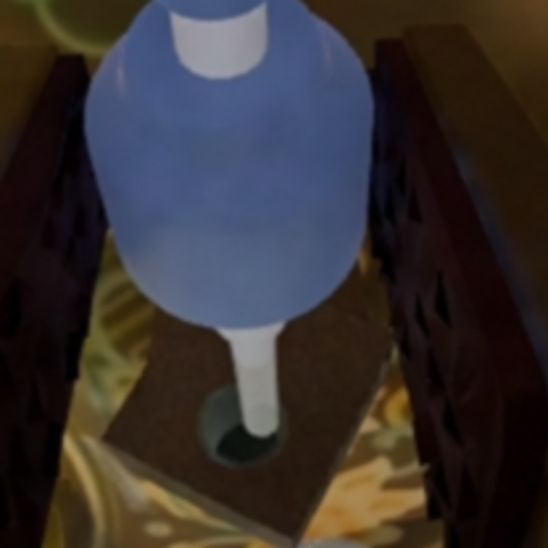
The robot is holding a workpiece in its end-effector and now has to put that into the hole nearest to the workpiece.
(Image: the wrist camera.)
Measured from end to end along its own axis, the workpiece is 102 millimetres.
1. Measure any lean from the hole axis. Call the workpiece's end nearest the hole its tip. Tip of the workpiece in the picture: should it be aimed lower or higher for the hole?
higher

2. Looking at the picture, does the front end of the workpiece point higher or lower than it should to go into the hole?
lower

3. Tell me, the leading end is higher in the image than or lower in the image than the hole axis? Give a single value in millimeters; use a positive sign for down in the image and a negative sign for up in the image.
-0.6
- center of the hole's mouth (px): (242, 425)
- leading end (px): (261, 420)
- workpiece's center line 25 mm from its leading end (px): (254, 355)
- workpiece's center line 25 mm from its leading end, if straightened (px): (254, 373)
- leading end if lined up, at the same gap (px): (242, 424)
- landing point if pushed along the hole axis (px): (261, 421)
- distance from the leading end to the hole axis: 2.7 mm
